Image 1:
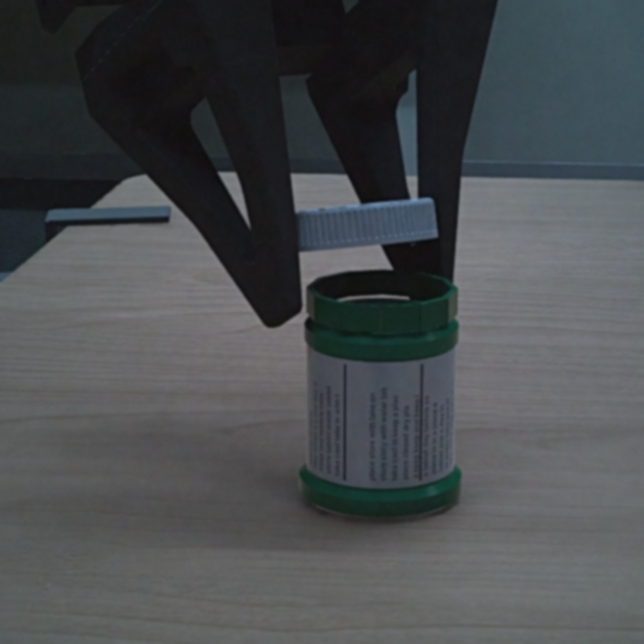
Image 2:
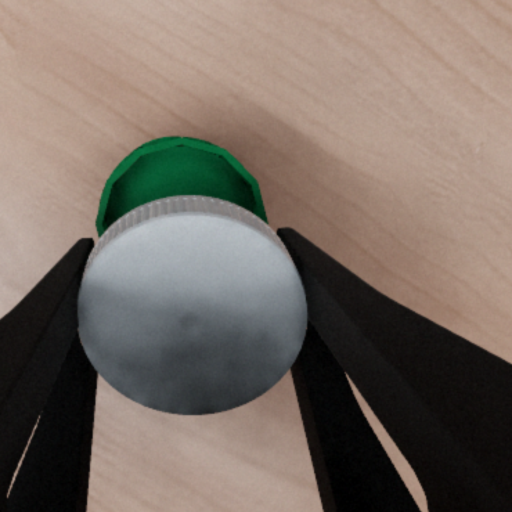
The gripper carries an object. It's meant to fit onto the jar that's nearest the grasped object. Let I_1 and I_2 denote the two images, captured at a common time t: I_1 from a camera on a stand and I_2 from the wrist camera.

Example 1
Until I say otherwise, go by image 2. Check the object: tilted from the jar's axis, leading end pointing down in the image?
No
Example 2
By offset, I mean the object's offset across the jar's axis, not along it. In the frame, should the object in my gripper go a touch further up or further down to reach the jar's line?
up
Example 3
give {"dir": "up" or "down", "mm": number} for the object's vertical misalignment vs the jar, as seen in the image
{"dir": "down", "mm": 13}
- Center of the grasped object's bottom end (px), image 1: (351, 245)
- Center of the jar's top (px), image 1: (381, 286)
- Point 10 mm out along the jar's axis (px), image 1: (382, 245)
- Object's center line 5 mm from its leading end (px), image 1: (349, 224)
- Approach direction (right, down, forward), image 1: [0.01, 0.96, 0.27]
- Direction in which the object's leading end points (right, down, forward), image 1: [0.10, 0.99, 0.06]
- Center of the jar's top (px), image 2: (180, 224)
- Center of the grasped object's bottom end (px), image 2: (187, 296)
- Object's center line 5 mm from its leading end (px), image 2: (189, 310)
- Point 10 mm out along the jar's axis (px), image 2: (183, 232)
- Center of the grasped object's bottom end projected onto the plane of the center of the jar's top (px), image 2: (185, 285)
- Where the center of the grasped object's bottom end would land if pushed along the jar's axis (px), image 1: (351, 275)
